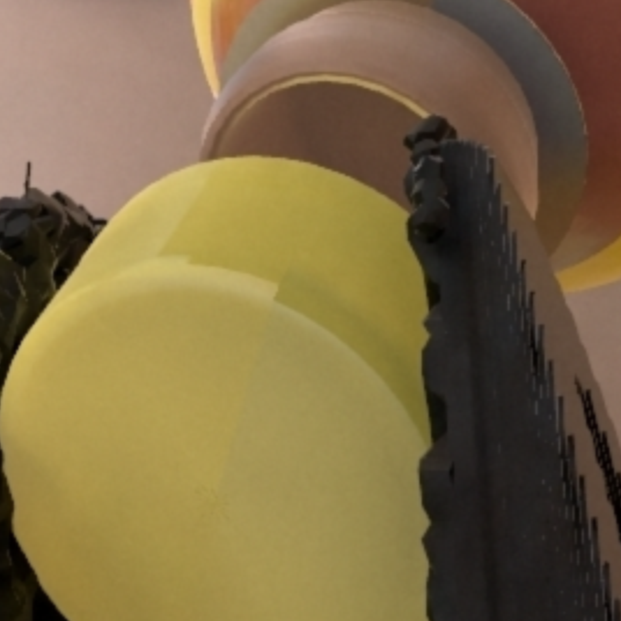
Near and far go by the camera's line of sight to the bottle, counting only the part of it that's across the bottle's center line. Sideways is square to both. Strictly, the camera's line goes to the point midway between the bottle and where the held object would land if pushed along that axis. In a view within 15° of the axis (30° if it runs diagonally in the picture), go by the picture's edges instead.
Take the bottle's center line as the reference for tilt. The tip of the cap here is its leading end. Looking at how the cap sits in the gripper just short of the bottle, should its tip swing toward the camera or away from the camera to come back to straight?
Its tip should swing 4° toward the camera.
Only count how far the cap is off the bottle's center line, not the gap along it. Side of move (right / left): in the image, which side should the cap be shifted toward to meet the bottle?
Left
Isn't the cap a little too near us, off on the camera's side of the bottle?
No
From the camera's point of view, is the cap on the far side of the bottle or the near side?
The far side
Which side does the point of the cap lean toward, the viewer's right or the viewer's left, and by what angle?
The viewer's left, 2°
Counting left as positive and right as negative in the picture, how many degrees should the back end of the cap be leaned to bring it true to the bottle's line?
2°
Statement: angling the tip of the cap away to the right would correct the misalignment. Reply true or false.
true
